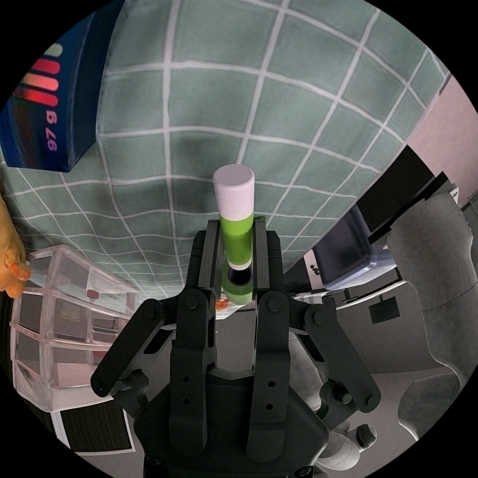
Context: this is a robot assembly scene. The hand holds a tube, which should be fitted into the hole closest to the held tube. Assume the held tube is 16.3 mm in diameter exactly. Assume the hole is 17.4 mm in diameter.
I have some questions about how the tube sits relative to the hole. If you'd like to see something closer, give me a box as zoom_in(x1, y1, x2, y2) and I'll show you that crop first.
zoom_in(180, 190, 290, 300)
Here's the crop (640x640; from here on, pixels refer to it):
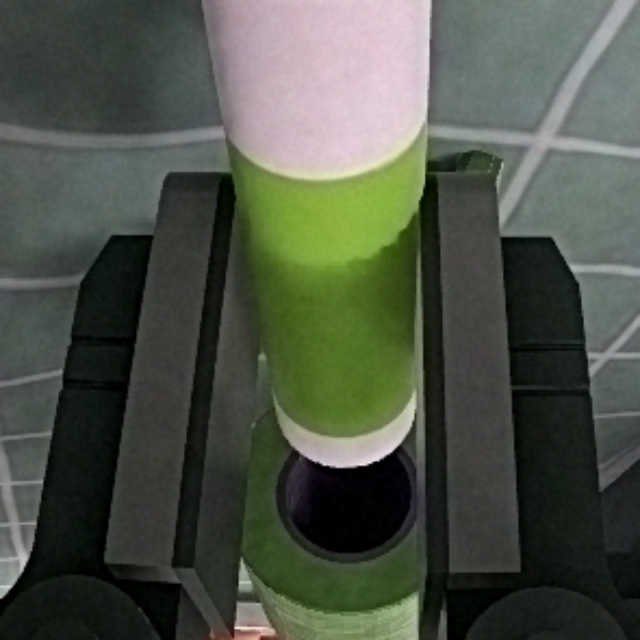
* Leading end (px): x=346, y=407
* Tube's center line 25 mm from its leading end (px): x=337, y=287
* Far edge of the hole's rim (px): x=345, y=434
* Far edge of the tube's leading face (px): x=342, y=347
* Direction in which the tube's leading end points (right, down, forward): [0.04, 0.57, 0.82]
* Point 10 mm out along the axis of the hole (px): x=347, y=468
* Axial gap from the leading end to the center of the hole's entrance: 26 mm
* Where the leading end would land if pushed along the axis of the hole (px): x=349, y=479
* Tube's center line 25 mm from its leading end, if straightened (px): x=340, y=306
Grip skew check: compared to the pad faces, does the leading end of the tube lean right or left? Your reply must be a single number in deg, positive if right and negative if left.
0
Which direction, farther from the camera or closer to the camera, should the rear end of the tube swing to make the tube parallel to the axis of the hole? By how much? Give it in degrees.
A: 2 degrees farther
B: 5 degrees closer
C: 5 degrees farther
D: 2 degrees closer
B
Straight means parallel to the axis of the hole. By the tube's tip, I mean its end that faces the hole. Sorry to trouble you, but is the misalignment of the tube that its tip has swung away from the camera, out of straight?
No
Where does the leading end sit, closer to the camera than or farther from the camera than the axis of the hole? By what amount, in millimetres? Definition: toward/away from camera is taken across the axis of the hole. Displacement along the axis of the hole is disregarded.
2 mm farther
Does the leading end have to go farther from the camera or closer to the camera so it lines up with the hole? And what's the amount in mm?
2 mm closer
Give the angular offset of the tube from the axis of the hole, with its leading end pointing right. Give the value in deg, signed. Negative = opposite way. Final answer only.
1
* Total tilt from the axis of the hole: 5 degrees
